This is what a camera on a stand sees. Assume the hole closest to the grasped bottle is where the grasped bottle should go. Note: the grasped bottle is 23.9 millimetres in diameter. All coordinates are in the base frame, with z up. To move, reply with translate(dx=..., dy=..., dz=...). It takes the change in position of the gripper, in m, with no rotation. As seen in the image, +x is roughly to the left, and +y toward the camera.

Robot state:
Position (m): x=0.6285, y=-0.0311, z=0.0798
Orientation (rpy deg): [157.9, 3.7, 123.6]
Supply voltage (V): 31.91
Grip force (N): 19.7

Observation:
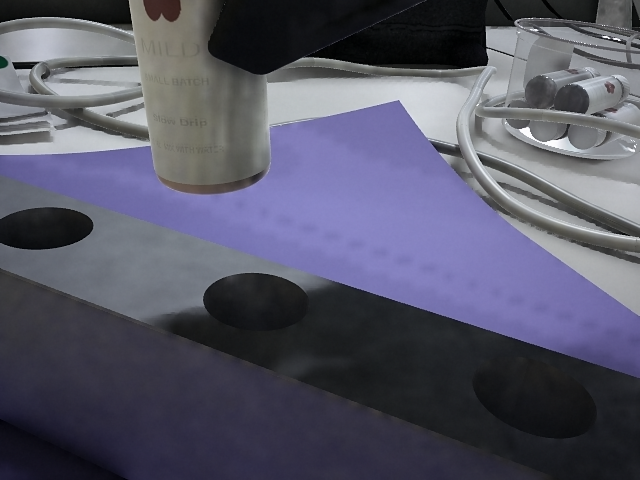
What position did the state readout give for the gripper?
x=0.6285, y=-0.0311, z=0.0798

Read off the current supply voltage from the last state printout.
31.91 V

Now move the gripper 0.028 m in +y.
translate(dx=0.0000, dy=0.0280, dz=0.0000)

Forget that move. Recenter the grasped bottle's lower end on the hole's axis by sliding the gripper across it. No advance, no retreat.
translate(dx=-0.0105, dy=-0.0042, dz=0.0000)
